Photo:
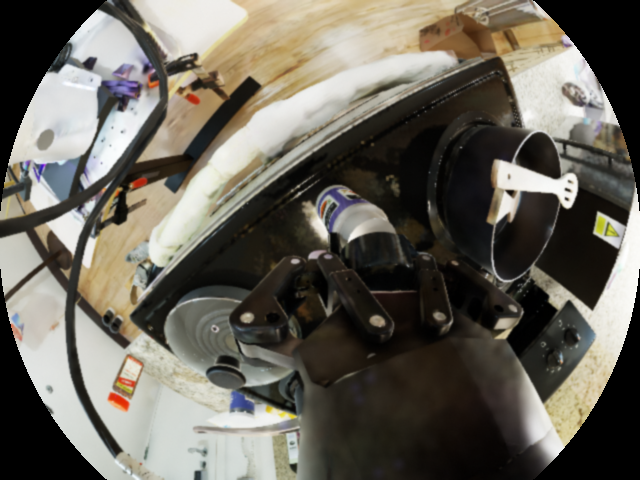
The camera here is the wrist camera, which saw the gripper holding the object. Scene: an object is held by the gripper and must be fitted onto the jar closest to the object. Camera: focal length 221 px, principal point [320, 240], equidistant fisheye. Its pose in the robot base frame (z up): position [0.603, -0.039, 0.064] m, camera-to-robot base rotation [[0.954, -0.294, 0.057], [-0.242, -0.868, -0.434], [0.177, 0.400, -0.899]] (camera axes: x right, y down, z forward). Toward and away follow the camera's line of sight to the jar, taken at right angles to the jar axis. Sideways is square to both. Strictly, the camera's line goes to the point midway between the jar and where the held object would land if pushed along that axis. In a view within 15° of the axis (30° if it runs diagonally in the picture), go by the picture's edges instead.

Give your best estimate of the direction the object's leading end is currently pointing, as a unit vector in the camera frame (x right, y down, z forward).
[0.01, -0.76, 0.65]
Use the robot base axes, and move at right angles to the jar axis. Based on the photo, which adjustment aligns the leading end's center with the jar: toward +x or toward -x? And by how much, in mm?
4.9 mm +x
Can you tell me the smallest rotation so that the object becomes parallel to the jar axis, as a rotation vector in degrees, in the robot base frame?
[-22, 16, 0]
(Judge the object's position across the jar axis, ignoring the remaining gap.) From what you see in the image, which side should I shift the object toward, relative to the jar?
The right
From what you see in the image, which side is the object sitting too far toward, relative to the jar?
The left
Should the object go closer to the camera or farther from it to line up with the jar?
Farther
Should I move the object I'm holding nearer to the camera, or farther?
I should move it farther.
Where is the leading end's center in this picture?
[374, 255]
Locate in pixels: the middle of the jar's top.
[372, 244]
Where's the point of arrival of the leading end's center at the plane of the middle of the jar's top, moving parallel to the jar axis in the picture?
[366, 245]
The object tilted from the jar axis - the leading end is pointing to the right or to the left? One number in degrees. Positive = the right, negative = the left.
24.7
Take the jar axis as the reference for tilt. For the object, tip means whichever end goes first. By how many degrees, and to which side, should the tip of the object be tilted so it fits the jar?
24.7° to the left
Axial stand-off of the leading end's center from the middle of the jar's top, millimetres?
15.5 mm
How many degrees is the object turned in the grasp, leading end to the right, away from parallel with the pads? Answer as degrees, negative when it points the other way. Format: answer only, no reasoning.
-1.0
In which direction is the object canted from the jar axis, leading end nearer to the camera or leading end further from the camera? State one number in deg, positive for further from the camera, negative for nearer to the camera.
-13.1
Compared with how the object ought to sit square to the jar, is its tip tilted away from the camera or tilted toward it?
Toward it
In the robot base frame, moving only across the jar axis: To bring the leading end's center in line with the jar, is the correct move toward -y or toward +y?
-y
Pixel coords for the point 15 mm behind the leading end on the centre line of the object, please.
[377, 275]
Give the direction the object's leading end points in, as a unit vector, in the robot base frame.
[0.27, 0.38, -0.88]
